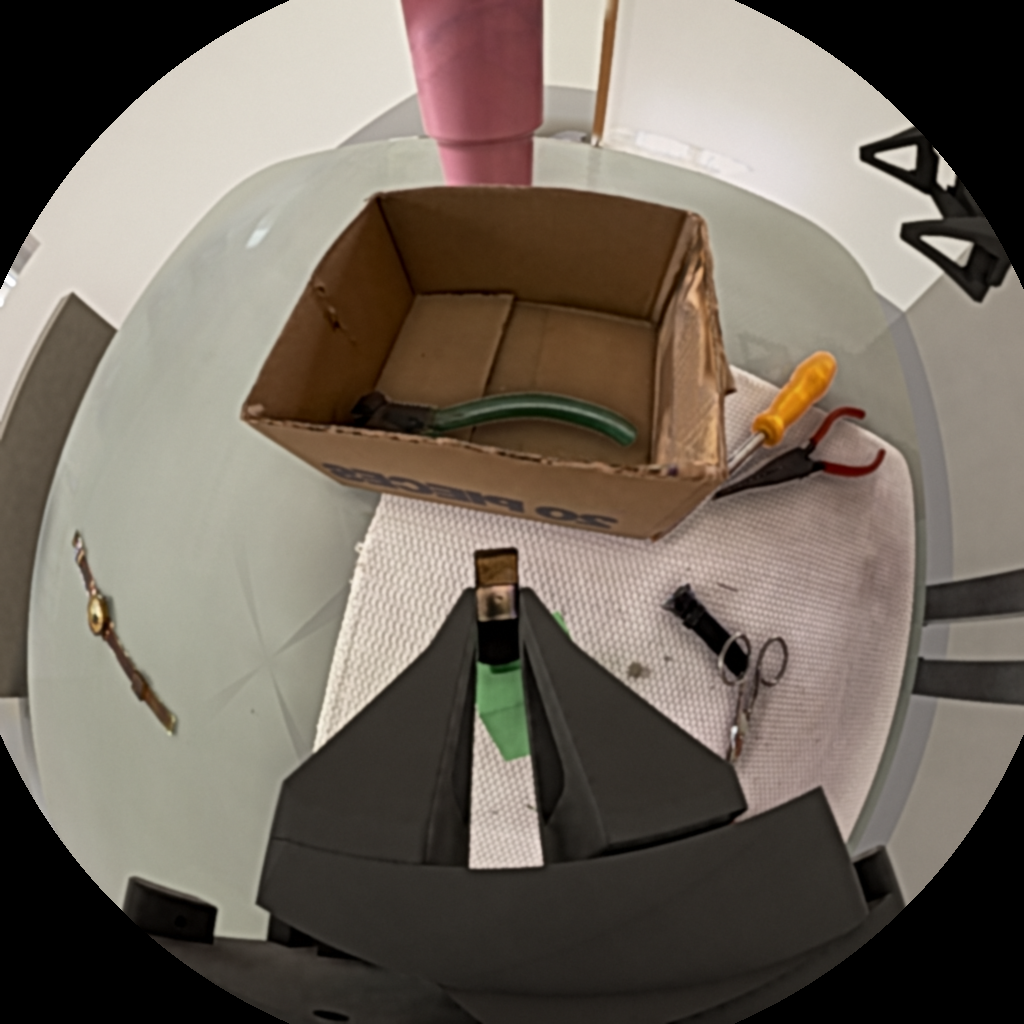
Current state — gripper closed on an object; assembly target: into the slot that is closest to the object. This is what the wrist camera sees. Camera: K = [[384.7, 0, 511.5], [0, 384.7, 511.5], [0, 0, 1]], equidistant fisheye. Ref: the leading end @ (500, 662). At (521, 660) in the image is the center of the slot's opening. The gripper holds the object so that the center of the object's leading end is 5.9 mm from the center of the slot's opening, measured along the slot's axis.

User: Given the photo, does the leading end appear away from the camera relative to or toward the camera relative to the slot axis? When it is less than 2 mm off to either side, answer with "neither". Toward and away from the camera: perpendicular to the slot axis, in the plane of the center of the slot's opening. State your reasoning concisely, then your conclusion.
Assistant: Leading end at (500, 662), slot at (521, 660)
Gap along the axis ≈ 5.9 mm
Pushed straight in, it lands at (505, 674)
Its miss has a component of 7.6 px toward the camera
Scale that way ≈ 2.03 px/mm
Offset = 7.6 / 2.03 = 3.7 mm
=> toward

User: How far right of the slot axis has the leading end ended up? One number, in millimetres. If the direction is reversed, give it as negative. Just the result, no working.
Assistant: -6.7

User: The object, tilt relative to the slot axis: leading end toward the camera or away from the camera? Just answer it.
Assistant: away
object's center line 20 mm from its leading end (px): (498, 613)
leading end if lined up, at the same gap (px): (516, 647)
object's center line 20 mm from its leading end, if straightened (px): (480, 614)
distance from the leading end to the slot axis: 7.6 mm
